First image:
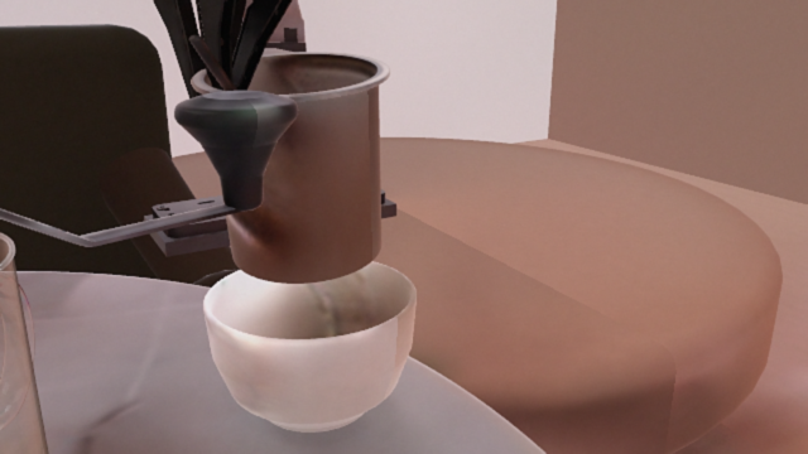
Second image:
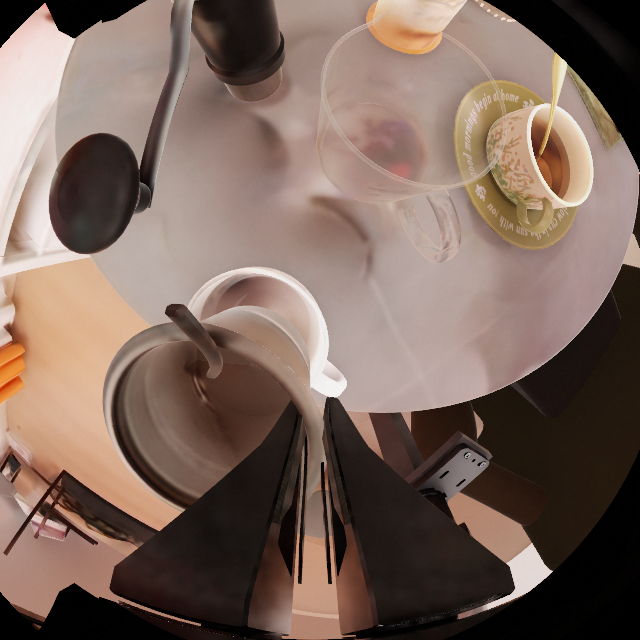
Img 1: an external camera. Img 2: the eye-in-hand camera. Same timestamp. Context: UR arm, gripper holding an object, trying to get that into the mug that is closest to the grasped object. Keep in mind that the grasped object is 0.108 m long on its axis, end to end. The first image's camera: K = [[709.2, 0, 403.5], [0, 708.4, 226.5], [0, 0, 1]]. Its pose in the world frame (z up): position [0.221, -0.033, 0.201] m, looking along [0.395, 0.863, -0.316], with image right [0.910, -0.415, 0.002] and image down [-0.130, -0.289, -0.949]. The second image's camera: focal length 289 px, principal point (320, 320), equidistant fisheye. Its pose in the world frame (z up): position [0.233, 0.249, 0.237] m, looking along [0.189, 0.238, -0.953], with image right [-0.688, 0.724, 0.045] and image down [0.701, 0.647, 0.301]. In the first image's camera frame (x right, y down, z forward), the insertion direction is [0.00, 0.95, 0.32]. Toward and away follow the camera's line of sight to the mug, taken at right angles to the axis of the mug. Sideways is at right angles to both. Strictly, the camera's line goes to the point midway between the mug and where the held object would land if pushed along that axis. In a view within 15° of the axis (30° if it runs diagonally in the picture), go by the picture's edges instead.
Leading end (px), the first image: (308, 247)
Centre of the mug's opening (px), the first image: (311, 292)
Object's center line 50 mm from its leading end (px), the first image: (299, 148)
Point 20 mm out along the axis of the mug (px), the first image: (310, 253)
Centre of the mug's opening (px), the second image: (251, 345)
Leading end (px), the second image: (250, 364)
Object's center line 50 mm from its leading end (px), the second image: (227, 401)
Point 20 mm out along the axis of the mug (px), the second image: (246, 358)
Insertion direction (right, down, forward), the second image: [-0.05, -0.30, 0.95]
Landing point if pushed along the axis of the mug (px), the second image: (256, 350)
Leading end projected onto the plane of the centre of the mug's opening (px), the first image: (309, 289)
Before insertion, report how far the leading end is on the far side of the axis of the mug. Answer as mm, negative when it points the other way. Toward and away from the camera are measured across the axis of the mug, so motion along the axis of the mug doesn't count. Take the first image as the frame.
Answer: +4.2
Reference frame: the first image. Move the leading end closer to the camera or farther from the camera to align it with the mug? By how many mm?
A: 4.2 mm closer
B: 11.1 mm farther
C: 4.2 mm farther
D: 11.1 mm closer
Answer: A
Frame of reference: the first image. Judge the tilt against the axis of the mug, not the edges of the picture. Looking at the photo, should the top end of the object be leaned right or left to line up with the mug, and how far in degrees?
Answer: Right, 2°
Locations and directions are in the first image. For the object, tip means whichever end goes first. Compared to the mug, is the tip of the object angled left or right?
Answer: Right.
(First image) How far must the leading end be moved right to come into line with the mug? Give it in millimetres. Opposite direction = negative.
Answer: +0.8
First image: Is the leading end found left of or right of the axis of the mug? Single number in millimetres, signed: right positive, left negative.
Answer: -0.8
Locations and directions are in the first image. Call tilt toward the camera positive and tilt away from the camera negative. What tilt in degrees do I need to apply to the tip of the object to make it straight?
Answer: +7°
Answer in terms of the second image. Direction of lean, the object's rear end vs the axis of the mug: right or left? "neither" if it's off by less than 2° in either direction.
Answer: Left
